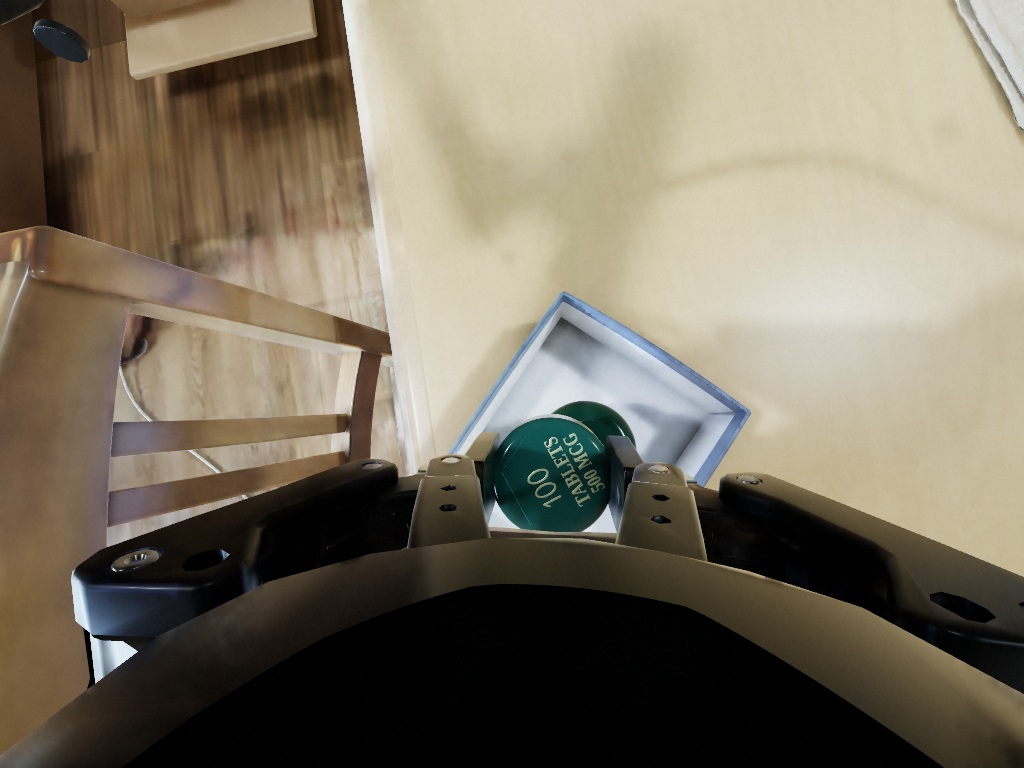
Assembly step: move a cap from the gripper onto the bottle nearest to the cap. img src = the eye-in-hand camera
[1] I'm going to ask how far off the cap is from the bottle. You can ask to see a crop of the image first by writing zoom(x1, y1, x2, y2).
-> zoom(430, 400, 690, 660)
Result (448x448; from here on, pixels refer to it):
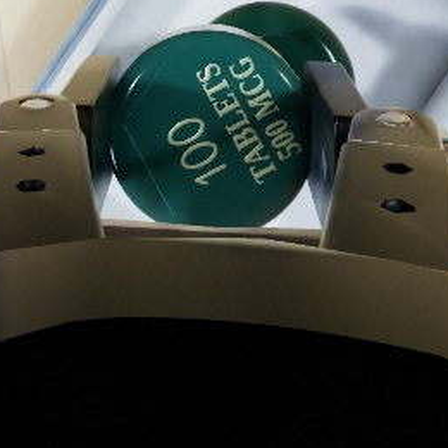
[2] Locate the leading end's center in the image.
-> (210, 116)
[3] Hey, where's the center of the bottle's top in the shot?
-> (276, 96)
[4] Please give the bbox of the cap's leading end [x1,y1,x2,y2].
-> [118, 24, 304, 209]
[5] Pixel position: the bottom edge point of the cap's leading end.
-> (210, 209)
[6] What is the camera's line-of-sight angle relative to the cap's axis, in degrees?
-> 12°
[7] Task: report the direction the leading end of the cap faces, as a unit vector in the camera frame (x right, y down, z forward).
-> [0.10, -0.02, 0.99]
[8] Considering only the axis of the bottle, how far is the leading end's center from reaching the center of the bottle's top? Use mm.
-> Can't tell exactly when looking along the axis: probably 29 to 50 mm. A side view would help.
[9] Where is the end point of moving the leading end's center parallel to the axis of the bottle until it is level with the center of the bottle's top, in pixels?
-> (209, 100)
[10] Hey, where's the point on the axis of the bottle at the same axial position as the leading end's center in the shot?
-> (291, 111)
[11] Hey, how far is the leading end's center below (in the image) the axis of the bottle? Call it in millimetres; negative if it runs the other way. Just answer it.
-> +1.2
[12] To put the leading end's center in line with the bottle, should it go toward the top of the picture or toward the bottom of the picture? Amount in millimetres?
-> Up, 1.2 mm
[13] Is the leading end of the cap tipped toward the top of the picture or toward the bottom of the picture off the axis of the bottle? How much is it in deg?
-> Up, 5°
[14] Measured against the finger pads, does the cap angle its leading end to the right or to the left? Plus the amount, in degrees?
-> 0°
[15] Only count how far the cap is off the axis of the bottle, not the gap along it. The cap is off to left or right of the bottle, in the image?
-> Left
